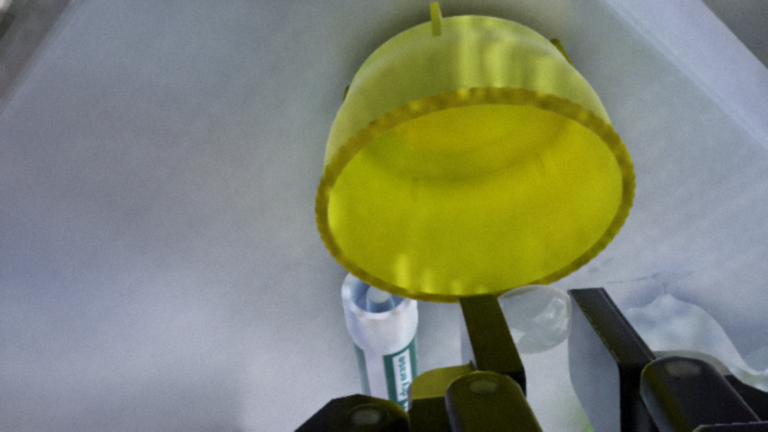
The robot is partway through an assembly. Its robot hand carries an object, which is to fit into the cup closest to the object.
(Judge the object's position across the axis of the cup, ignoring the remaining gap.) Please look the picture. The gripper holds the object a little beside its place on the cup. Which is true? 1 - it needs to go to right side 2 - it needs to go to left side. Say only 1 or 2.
2
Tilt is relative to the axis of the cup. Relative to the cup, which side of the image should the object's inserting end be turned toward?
Right
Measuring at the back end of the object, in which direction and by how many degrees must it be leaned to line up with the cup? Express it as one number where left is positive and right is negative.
+2°
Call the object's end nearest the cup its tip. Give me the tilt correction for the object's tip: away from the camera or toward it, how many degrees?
Toward the camera, 4°
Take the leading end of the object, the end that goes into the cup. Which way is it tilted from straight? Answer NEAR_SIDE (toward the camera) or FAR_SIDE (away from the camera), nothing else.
FAR_SIDE
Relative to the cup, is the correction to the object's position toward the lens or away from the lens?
Toward the lens
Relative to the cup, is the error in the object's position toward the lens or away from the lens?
Away from the lens
